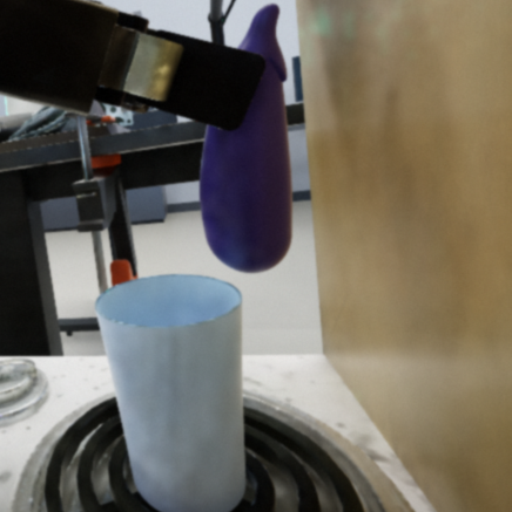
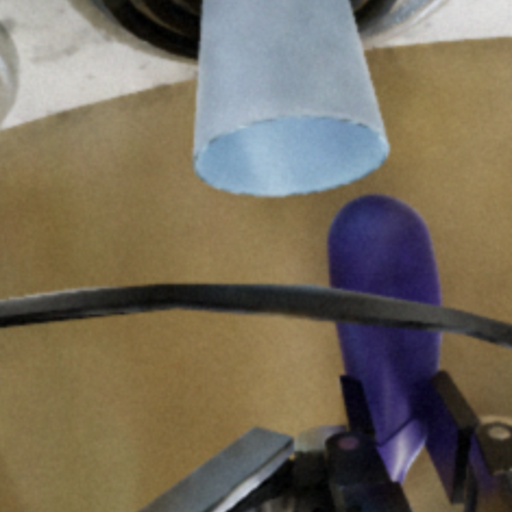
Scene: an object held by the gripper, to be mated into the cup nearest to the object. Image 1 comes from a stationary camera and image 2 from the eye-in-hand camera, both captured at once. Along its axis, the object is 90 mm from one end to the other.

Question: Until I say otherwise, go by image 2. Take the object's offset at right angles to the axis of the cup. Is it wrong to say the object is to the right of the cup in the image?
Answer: No

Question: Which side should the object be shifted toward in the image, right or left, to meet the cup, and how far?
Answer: Left, 20.2 mm

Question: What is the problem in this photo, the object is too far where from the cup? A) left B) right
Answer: B

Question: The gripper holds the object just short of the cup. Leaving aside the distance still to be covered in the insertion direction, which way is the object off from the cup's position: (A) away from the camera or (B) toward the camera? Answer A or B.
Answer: A

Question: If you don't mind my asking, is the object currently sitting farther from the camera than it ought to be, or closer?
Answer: farther

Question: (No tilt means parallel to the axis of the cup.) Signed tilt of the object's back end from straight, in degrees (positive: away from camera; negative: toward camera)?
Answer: +5°

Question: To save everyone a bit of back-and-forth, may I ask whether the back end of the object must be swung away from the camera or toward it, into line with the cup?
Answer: Toward
